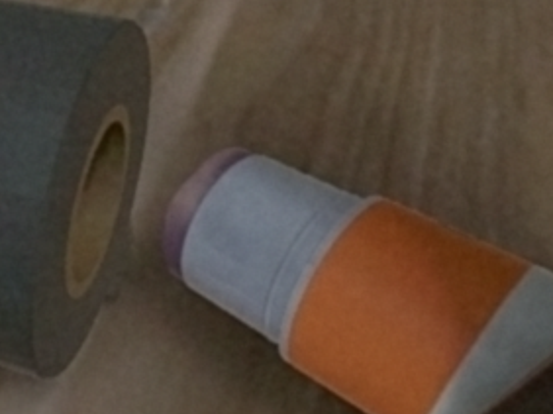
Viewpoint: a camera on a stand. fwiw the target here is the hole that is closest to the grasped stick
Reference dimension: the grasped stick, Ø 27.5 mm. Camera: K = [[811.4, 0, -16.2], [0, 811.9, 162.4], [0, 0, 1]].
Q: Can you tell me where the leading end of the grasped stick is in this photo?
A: (200, 207)
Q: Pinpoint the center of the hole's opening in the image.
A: (100, 202)
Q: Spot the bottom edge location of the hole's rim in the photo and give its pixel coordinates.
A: (80, 283)
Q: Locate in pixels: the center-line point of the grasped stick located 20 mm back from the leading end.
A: (309, 266)
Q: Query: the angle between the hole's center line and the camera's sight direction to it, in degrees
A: 77
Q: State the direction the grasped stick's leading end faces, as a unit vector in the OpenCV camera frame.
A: [-0.63, -0.40, 0.66]
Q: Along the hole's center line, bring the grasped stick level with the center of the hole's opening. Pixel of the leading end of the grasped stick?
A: (106, 185)
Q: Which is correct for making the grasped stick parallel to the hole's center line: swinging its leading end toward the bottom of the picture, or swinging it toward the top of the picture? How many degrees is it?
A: 14° down
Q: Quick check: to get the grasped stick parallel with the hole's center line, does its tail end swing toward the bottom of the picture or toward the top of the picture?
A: Up
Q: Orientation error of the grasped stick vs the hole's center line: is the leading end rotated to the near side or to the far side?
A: Far side
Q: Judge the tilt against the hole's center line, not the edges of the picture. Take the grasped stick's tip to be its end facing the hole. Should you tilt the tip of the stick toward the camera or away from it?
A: toward
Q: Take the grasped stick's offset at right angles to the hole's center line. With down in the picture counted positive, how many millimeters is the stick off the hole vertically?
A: -3 mm
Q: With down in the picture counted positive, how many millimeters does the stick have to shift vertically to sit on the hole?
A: 3 mm
